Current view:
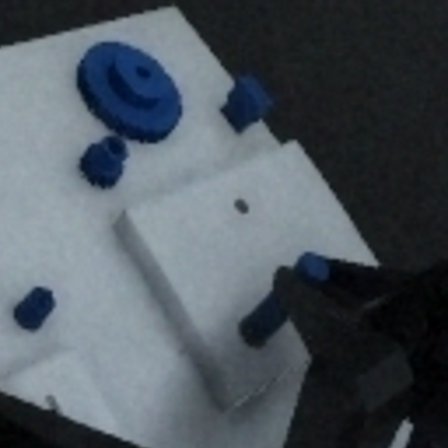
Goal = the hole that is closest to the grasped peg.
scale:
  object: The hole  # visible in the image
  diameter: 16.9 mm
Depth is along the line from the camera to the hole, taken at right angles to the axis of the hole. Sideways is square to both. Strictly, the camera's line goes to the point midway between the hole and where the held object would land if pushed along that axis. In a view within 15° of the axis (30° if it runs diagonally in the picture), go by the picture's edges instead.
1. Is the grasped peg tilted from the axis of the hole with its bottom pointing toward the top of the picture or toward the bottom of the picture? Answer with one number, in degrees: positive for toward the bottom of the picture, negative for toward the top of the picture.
3.9

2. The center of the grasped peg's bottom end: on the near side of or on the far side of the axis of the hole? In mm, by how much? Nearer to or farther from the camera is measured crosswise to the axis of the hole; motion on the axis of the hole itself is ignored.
Can't tell exactly from this view: probably between 1 mm to the far side and 12 mm to the far side. A closer look or another angle would help.

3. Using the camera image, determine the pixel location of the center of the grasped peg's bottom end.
[259, 327]

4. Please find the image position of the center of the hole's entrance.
[253, 332]

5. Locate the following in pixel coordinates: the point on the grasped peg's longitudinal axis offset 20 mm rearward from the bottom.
[281, 303]

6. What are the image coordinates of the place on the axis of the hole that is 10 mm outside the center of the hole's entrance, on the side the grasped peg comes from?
[265, 321]

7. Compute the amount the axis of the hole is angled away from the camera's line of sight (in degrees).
47.6

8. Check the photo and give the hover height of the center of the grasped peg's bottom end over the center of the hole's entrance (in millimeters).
2

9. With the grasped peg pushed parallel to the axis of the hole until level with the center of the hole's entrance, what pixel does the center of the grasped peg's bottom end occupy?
[256, 329]

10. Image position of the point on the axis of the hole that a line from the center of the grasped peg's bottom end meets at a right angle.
[255, 330]
